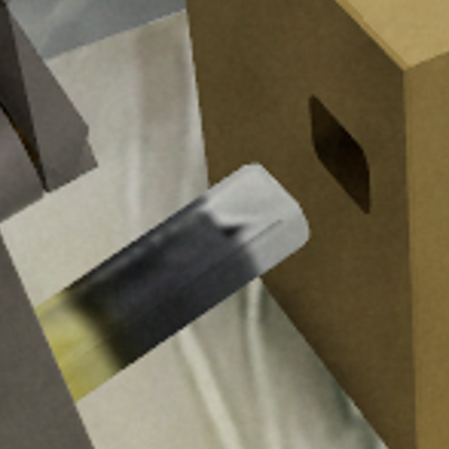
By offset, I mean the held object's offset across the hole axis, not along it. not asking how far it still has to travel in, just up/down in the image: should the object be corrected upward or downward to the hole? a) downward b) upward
b

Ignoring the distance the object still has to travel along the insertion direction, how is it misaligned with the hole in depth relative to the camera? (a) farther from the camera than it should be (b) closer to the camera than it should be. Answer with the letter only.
b

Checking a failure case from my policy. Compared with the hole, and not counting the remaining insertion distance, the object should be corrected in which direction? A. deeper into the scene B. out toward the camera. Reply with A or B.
A

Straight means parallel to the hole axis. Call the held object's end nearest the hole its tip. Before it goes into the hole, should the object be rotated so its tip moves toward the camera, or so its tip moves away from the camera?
It should be rotated so its tip moves away from the camera.

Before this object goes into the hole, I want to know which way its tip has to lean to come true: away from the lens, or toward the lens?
Away from the lens

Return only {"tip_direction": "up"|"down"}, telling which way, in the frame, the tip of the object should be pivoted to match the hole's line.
{"tip_direction": "down"}

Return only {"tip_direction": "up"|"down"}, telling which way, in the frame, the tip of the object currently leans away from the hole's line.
{"tip_direction": "up"}
